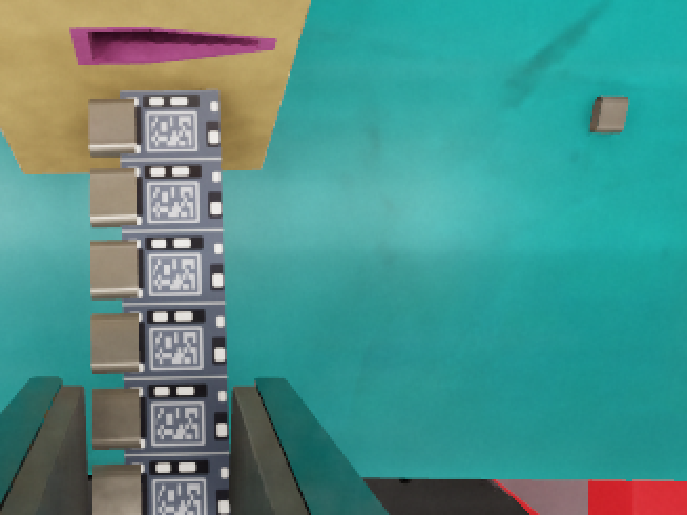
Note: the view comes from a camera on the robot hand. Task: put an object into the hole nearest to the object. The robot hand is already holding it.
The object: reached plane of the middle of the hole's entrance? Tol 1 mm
yes
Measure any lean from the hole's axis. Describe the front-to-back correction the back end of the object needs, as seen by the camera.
Leaning toward the camera
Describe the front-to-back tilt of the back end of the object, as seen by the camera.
Leaning away from the camera
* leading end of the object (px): [154, 92]
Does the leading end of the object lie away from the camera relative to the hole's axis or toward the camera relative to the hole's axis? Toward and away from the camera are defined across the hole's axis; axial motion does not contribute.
away
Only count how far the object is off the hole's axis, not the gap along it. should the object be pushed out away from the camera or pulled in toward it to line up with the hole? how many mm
pulled in toward the camera, 10 mm
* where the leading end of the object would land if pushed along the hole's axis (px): [154, 88]
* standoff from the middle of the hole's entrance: 1 mm
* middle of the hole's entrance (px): [175, 45]
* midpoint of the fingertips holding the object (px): [158, 443]
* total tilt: 4°
